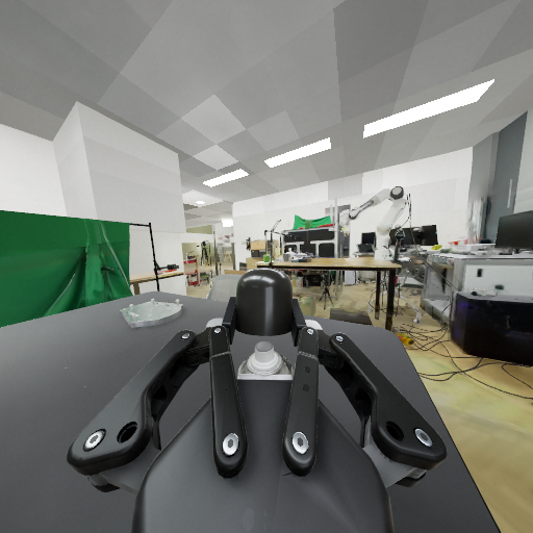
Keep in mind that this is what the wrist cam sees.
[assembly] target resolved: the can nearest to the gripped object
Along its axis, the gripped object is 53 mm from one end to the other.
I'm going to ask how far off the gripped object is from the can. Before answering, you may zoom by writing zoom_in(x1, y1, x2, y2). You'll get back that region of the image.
zoom_in(200, 260, 330, 390)
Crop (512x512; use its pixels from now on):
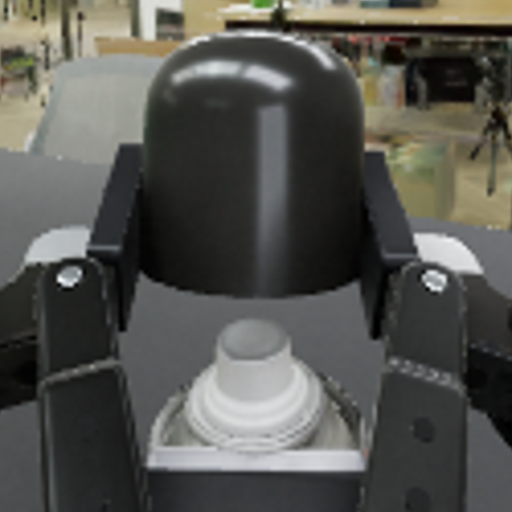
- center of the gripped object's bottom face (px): (250,260)
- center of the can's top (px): (252,337)
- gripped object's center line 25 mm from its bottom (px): (253,151)
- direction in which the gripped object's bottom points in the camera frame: [-0.03, 0.99, -0.11]
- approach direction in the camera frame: [0.05, 0.99, 0.12]
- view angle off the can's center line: 56.0 degrees
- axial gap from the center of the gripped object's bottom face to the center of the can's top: 16.1 mm
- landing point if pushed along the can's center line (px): (254,325)
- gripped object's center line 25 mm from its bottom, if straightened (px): (245,157)

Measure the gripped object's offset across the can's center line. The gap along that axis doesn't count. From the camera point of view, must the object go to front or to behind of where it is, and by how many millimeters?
To front, 4.6 mm

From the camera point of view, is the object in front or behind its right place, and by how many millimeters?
Behind, 4.6 mm

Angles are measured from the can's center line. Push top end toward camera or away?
toward

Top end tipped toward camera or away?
away

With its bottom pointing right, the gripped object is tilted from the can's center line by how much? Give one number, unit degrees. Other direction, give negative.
-5.0

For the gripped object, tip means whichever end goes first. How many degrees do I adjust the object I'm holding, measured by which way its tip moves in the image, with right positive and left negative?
5.0°
